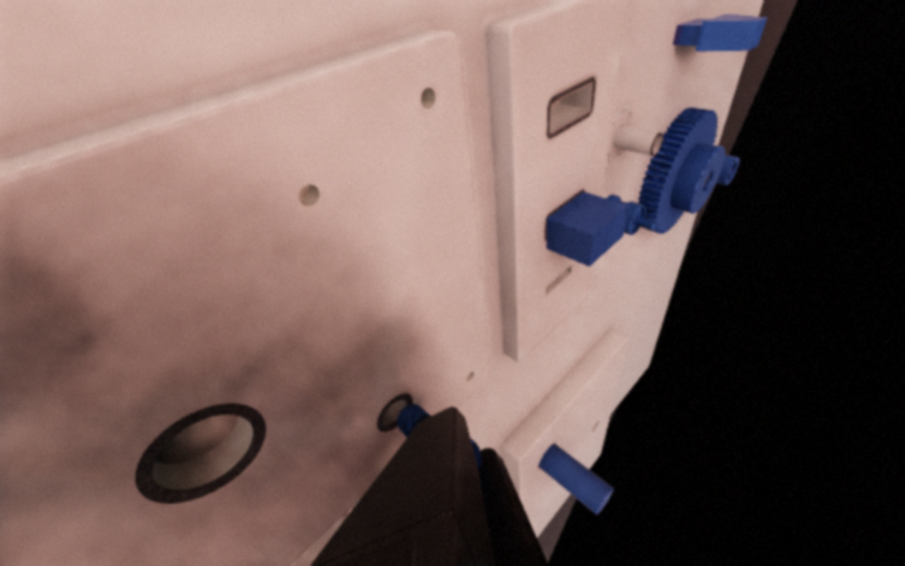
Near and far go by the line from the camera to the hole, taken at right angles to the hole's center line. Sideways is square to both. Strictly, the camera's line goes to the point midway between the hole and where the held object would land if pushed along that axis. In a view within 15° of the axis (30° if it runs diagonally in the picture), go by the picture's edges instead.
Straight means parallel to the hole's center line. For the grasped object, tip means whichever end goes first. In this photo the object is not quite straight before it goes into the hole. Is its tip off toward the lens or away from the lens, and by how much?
Away from the lens, 27°

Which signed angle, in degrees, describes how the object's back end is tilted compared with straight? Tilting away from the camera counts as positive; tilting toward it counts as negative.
-27°

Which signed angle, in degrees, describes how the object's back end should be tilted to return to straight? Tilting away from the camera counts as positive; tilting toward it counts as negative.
+27°

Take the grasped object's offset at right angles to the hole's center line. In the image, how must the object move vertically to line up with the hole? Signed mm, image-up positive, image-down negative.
-1.8 mm

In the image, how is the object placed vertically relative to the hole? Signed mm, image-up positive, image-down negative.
+1.8 mm
